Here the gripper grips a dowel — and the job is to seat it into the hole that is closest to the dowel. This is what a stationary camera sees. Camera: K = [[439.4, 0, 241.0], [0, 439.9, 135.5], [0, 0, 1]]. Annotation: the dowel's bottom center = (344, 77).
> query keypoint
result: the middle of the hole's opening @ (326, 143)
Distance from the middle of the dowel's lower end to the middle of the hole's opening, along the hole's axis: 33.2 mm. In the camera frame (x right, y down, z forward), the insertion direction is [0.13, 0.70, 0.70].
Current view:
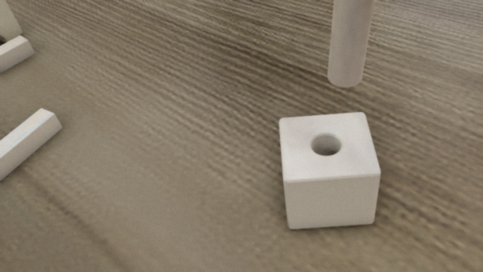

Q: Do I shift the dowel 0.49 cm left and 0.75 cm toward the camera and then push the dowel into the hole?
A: No. That move goes the wrong way. Swing the dowel's back end 4 degrees left, pivoting on its bottom. Move the dowel 0.49 cm left and 0.75 cm away from the camera. Then push it straight in.
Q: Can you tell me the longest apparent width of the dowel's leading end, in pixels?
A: 35 px
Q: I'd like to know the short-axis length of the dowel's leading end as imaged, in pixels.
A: 22 px
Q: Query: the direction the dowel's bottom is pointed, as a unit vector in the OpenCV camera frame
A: [0.07, 0.68, 0.73]
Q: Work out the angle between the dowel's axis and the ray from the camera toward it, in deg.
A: 50 degrees
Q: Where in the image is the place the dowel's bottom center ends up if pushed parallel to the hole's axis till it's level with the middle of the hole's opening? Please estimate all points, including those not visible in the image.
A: (341, 160)
